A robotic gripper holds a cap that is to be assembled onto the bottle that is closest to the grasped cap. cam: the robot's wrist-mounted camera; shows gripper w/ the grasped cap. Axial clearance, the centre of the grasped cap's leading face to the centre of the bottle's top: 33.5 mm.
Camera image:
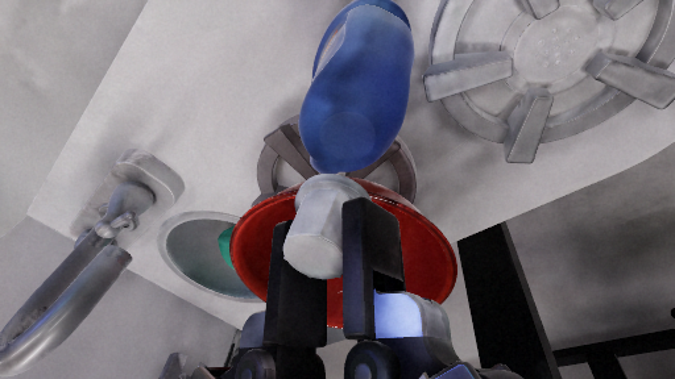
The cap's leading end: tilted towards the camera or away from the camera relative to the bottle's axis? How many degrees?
1 deg away
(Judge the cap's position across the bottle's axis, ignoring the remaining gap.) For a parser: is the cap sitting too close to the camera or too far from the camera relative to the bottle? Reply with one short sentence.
It is too far from the camera.
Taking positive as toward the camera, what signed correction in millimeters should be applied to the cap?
+5.1 mm
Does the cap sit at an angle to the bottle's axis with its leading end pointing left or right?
right
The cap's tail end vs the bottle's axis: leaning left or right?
left
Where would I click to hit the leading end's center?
[335, 204]
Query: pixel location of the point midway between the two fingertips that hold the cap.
[334, 219]
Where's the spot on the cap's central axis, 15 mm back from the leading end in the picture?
[322, 236]
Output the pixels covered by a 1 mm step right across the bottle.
2.5
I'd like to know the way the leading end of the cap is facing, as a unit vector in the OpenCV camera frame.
[0.25, -0.60, 0.76]
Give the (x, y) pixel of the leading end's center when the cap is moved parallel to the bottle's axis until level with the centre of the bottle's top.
[345, 149]
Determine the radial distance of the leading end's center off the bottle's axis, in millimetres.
5.1
